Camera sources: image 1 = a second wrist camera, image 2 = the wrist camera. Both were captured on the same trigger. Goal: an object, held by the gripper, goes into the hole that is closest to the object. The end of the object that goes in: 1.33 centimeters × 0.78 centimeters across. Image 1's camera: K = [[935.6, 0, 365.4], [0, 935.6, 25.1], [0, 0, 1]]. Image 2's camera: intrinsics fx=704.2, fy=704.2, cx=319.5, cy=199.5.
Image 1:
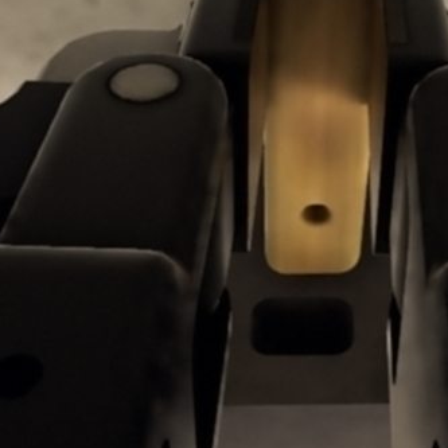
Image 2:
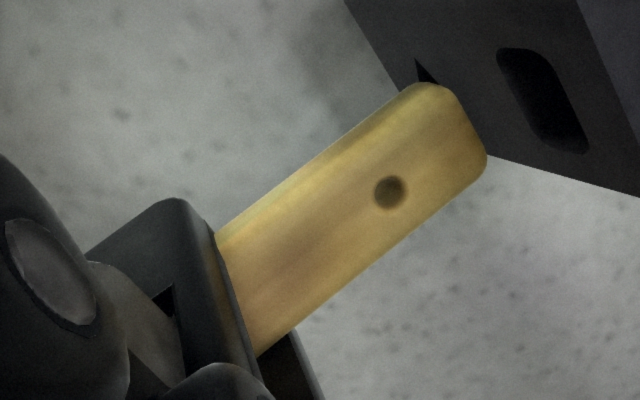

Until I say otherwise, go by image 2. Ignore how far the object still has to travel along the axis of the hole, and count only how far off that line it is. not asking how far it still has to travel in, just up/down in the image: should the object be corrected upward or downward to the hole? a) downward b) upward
a
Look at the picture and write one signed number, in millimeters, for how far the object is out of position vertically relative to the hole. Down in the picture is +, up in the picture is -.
-4.7 mm
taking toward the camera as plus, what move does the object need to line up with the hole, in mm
+5.3 mm
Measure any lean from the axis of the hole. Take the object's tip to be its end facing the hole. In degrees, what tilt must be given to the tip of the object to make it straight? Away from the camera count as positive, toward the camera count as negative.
+4.3°
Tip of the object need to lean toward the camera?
No
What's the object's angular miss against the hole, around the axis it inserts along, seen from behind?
2.2 degrees counterclockwise
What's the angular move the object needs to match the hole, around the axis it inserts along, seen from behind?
2.2 degrees clockwise
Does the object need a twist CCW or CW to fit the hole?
It needs a 2.2° twist CW.
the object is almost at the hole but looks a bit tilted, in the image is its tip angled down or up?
its tip is angled down.
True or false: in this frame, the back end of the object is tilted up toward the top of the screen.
True
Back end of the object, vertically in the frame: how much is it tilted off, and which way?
4.2°, up
